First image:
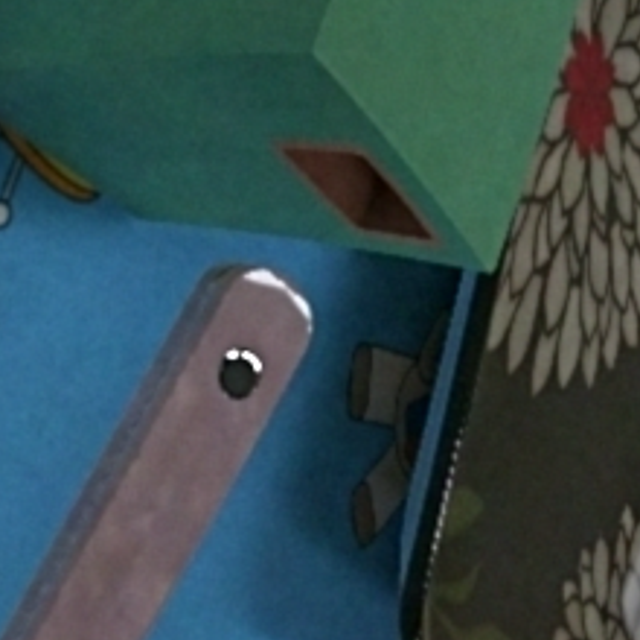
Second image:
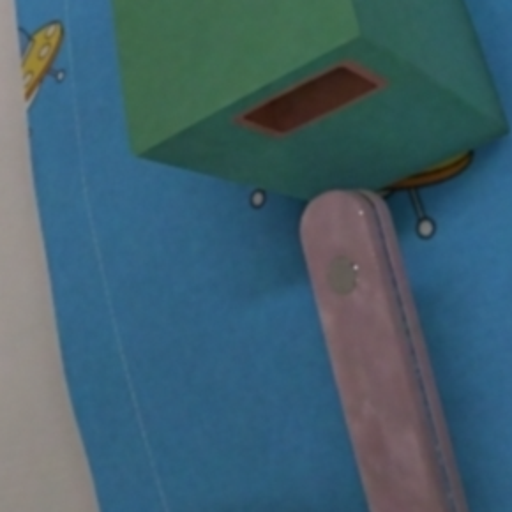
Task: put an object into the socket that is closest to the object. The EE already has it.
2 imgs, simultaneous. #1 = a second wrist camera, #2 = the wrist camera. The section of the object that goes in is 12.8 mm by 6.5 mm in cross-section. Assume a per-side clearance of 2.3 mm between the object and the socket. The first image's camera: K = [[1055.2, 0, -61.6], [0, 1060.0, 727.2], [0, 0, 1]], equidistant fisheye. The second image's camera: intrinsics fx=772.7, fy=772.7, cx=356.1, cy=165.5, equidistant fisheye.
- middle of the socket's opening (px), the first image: [360, 194]
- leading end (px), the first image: [273, 275]
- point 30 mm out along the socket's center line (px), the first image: [260, 442]
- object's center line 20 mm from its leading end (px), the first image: [187, 435]
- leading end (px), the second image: [336, 192]
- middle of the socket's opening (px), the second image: [310, 101]
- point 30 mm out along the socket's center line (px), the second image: [362, 306]
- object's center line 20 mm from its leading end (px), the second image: [371, 329]
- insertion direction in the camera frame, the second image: [-0.24, -0.91, 0.33]
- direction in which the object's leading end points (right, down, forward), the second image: [-0.25, -0.94, 0.23]
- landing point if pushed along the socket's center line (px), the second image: [316, 116]
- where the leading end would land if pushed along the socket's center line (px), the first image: [312, 179]

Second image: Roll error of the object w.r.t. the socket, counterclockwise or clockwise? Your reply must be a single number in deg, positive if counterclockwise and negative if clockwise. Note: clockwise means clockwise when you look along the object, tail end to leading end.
13

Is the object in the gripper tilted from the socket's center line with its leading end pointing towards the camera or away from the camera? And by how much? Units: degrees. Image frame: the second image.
6° towards

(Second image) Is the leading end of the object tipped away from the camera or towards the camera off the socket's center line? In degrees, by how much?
6° towards

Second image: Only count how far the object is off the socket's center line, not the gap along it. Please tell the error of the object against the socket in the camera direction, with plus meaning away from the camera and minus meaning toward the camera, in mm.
+6 mm

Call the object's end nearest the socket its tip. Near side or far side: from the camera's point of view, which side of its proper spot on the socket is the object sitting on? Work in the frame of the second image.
Far side

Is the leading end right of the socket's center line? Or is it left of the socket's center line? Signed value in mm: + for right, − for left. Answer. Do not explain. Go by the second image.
0

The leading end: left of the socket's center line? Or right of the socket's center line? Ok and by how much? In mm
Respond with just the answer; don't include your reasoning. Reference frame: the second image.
0 mm

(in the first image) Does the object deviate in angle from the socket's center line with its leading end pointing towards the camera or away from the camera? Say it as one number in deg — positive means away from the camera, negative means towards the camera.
-1

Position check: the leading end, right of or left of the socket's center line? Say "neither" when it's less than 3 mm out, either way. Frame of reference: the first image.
left
